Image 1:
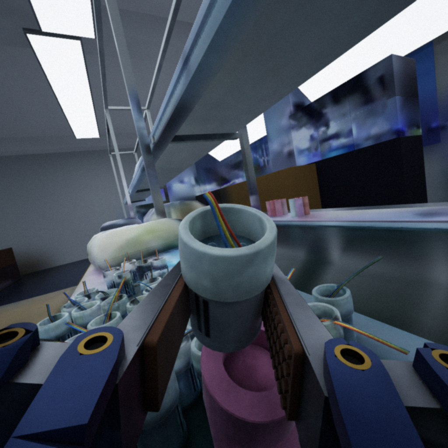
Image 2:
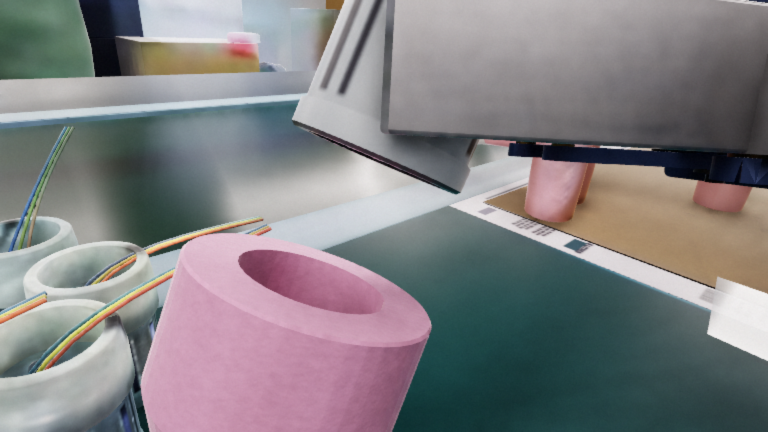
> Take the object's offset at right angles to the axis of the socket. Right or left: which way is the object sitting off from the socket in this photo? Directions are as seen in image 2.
right
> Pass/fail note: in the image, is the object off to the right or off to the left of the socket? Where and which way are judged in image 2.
Off to the right
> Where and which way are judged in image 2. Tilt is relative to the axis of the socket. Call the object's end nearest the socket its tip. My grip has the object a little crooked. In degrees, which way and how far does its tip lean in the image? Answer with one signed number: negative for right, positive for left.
3°
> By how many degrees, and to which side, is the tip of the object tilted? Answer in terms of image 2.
3° to the left
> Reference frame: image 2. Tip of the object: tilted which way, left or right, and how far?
3° to the left
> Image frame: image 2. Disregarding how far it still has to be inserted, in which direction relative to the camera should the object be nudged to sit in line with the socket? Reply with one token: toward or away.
away
